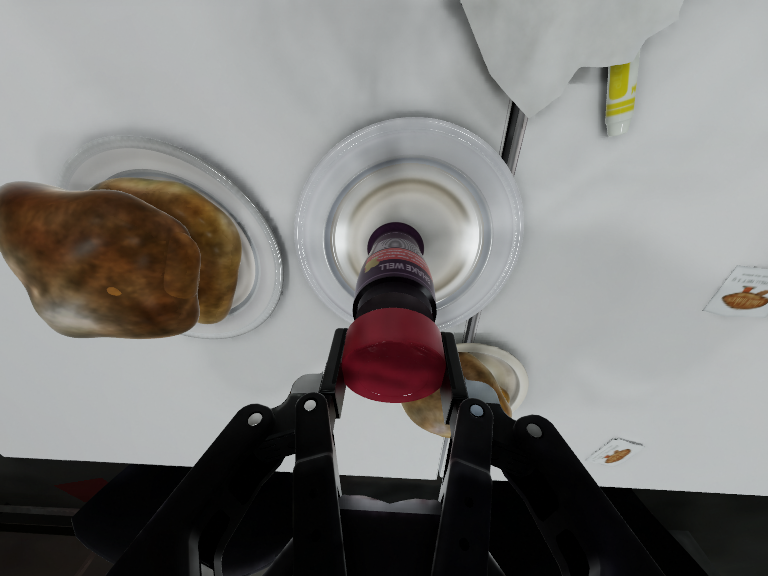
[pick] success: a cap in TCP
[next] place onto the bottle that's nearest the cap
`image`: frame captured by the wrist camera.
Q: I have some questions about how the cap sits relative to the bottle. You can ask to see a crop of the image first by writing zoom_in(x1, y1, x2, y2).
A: zoom_in(310, 260, 460, 410)
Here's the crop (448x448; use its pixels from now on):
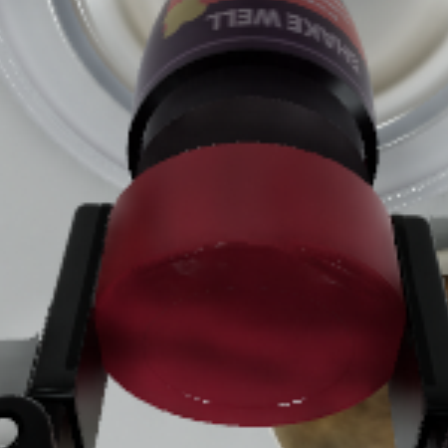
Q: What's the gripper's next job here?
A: Tilt the cap's tail end 9 degrees to the near side, pivoting on its leading end. Move the cap 5.1 mm to the near side. Then push it straight on.
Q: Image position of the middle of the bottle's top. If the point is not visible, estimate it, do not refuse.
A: (251, 198)
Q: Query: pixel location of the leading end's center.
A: (248, 245)
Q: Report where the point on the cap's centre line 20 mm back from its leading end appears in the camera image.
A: (248, 346)
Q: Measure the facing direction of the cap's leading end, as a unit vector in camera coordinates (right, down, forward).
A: [0.03, -0.63, 0.78]
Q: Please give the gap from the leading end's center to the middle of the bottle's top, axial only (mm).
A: 6.6 mm
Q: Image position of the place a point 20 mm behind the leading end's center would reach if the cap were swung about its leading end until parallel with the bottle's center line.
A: (247, 334)
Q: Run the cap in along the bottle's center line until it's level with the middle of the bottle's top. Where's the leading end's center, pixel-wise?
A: (249, 220)
